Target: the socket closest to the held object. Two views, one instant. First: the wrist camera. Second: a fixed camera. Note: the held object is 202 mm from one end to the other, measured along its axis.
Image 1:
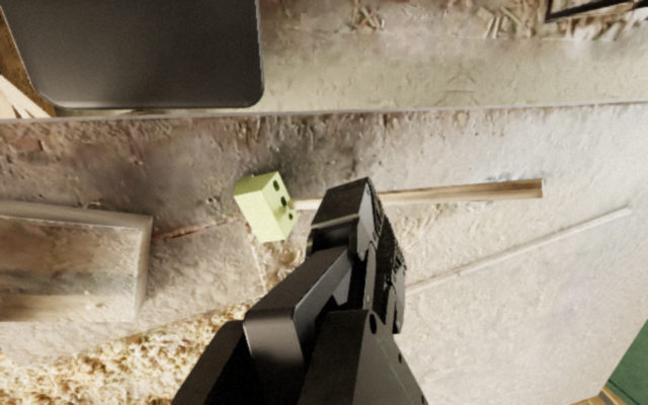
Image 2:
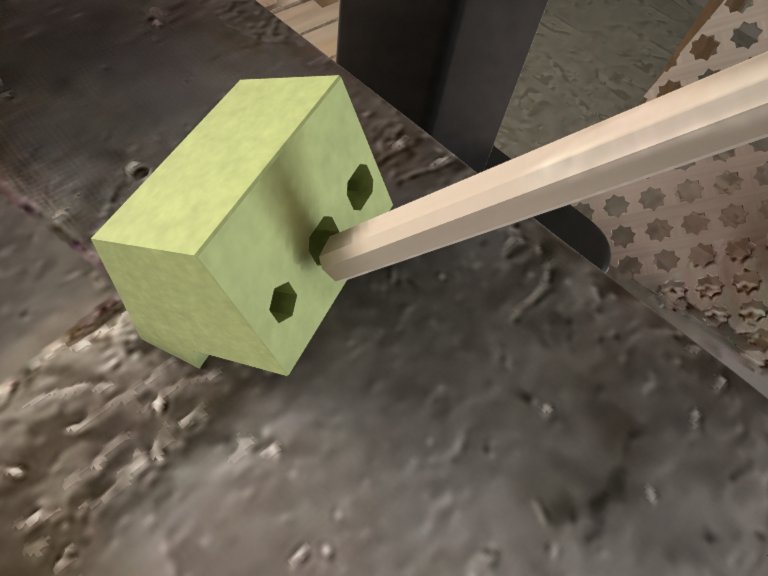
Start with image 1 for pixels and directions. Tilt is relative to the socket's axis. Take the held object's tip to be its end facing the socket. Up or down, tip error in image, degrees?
Up 4°

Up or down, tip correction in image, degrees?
Down 4°

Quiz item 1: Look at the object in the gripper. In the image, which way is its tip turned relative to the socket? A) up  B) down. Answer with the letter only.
A

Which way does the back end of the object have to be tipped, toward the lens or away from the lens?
Away from the lens

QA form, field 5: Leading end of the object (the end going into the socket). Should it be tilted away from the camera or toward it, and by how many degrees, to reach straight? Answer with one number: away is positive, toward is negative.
-24°

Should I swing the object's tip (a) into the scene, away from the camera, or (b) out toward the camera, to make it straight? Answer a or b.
b

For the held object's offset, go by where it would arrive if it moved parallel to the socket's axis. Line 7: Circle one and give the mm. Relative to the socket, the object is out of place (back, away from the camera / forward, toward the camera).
Back, away from the camera, 2 mm

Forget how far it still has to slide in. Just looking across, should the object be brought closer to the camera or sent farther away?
closer

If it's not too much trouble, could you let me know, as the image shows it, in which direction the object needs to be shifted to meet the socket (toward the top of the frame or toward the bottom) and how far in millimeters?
Toward the top of the frame, 4 mm
